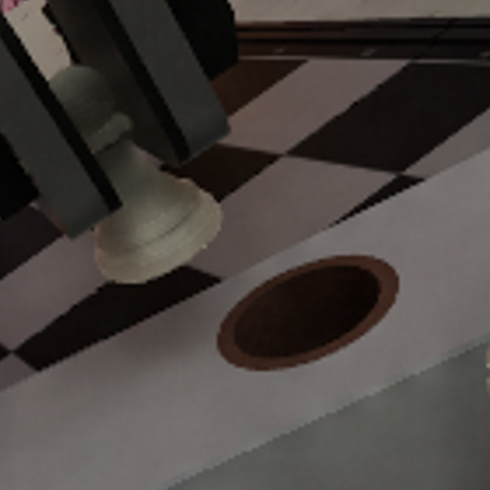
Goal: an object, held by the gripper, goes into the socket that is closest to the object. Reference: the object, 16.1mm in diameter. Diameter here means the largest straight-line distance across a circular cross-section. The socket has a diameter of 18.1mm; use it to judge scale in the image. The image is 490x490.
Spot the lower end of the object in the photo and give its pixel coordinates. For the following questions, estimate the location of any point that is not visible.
(163, 246)
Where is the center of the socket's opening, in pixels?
(304, 310)
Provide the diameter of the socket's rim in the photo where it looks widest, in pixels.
156 px
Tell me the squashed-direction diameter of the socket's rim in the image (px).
76 px
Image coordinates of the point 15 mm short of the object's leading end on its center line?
(105, 147)
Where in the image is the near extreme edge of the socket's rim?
(326, 344)
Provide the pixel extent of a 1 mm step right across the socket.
8.6
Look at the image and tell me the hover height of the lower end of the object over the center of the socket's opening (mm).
13.6 mm
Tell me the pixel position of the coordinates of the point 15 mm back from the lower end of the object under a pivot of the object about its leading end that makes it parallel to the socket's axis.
(107, 145)
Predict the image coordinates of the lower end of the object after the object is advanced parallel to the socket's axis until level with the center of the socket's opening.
(211, 332)
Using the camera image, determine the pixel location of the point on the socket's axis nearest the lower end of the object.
(256, 218)
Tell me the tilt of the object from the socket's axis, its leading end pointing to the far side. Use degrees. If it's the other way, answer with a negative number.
0.7
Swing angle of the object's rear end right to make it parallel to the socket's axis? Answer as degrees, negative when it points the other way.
1.0
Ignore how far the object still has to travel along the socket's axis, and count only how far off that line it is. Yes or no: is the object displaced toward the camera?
No
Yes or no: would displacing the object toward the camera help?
Yes
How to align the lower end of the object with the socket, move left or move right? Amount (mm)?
Right, 11.1 mm
